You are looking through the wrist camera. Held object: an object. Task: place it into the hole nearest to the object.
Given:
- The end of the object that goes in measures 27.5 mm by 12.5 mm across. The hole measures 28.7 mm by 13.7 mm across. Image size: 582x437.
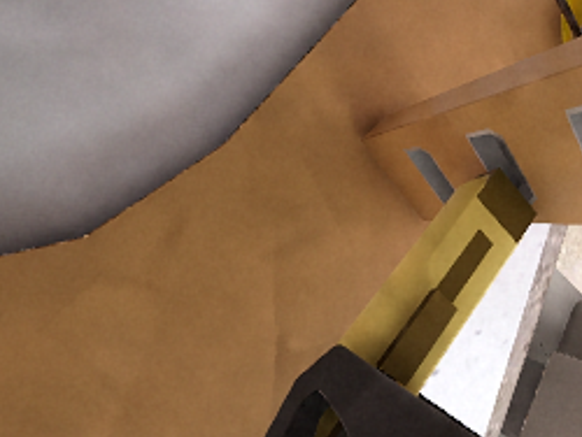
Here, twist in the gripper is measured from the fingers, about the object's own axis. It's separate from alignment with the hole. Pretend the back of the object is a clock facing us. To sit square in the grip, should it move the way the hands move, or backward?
It should move the way the hands move, 10°.
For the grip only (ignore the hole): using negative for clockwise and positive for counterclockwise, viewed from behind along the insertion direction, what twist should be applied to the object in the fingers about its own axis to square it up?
-10°
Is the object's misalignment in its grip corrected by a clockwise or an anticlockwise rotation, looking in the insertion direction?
Clockwise
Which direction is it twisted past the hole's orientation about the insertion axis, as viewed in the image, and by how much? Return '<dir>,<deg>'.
counterclockwise,11
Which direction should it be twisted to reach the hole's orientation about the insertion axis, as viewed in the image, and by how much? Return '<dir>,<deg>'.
clockwise,11
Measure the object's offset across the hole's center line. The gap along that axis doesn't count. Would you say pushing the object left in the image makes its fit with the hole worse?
No
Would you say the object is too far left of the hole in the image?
No
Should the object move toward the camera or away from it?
toward
